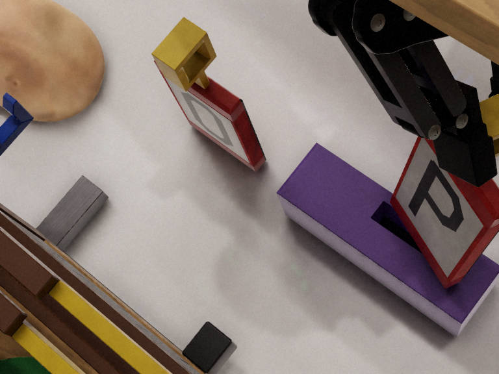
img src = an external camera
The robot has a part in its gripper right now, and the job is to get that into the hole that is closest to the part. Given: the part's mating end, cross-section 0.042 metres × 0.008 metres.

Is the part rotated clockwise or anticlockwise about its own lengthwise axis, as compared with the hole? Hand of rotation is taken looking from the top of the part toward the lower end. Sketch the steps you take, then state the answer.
Across its lower end, its midline runs from [397, 198] to [453, 285]
Matched to the hole, that would run from [381, 210] to [468, 272]
So it's rolled about 24° clockwise
So: clockwise
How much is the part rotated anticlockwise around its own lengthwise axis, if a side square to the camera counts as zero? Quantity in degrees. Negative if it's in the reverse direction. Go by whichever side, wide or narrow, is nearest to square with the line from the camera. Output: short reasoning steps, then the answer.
Across its lower end, its midline runs from [397, 198] to [453, 285]
Square to the camera, that would run from [378, 215] to [471, 267]
So it's rolled about 31° clockwise
So: -31
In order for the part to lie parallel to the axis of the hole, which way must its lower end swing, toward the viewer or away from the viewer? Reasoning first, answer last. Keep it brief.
Lower end at [424, 241]
50 mm back along its center line: [456, 185]
If it were straight, that would be at [428, 202]
The difference has a component of 19.9 px away from the viewer
At about 2.73 px/mm, that's 19.9 / 2.73 = 7.3 mm
Its top leans asin(7.3 / 50) = 8° that way, so its lower end points toward the viewer
So: away
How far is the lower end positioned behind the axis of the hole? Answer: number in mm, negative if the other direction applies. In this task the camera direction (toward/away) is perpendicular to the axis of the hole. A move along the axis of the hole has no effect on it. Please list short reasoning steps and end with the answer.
Lower end at [424, 241], hole at [420, 239]
Gap along the axis ≈ 3.4 mm
Pushed straight in, it lands at [424, 243]
Its miss has a component of 3.9 px toward the viewer
Scale that way ≈ 2.39 px/mm
Offset = 3.9 / 2.39 = 1.6 mm
So: -1.6
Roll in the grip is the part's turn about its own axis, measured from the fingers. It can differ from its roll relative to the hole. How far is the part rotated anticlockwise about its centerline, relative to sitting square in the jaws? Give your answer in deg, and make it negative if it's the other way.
-8
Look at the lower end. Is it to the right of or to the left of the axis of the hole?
right
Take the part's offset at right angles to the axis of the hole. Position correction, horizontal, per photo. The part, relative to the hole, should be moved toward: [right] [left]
Left
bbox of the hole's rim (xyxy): [370, 200, 472, 279]
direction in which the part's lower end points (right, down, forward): [-0.04, 0.44, 0.90]
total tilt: 13 deg
